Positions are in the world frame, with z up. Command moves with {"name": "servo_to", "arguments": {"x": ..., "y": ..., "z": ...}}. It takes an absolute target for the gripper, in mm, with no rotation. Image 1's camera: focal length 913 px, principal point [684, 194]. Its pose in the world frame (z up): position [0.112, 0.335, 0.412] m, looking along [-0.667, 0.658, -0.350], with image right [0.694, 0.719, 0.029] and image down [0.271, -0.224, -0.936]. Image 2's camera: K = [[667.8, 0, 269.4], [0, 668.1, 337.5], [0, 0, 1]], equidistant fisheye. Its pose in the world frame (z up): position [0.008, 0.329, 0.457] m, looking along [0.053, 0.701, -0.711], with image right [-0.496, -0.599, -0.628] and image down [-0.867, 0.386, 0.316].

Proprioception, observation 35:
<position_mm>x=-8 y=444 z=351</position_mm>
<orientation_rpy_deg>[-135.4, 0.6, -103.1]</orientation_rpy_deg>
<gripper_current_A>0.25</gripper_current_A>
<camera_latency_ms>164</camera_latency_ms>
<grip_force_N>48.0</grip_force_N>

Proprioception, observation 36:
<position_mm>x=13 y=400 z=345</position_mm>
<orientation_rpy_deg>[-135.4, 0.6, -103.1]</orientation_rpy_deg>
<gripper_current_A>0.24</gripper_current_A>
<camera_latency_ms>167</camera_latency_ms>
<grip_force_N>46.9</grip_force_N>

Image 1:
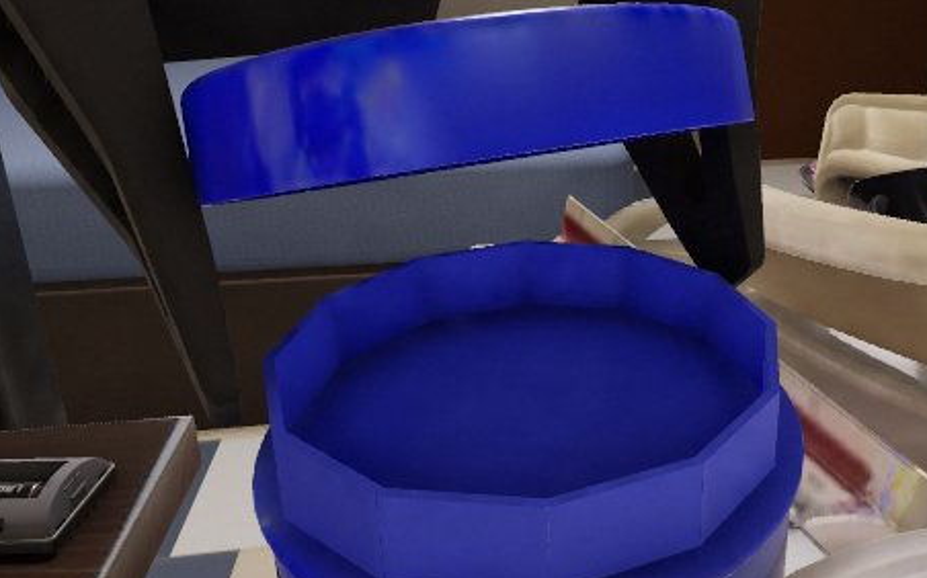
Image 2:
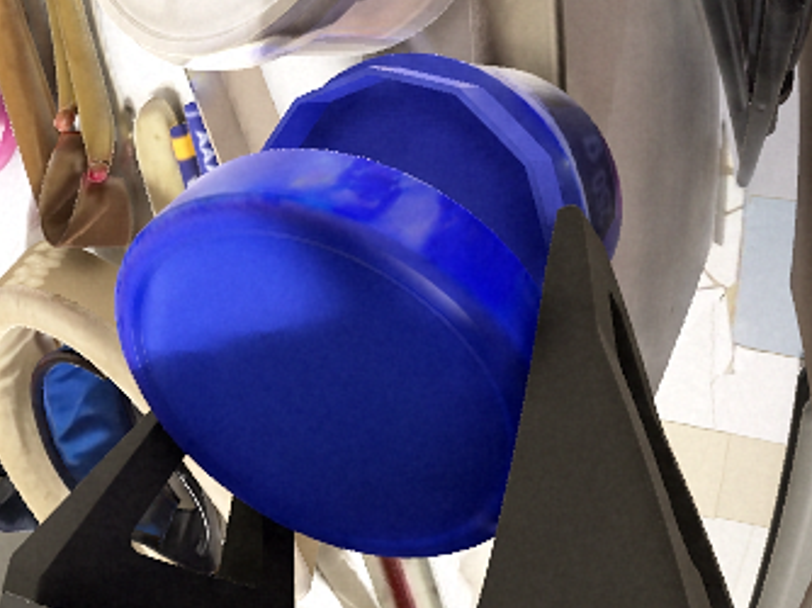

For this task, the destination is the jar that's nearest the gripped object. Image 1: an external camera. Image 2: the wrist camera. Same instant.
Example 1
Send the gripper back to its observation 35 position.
{"name": "servo_to", "arguments": {"x": -8, "y": 444, "z": 351}}
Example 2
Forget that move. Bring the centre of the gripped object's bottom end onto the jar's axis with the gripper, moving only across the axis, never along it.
{"name": "servo_to", "arguments": {"x": 27, "y": 396, "z": 345}}
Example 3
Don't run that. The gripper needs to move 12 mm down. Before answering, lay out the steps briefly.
Now at x=13 y=400 z=345
Move by x=0 y=0 z=-12
x: 13 + 0 = 13
y: 400 + 0 = 400
z: 345 - 12 = 333
Answer: {"name": "servo_to", "arguments": {"x": 13, "y": 400, "z": 333}}
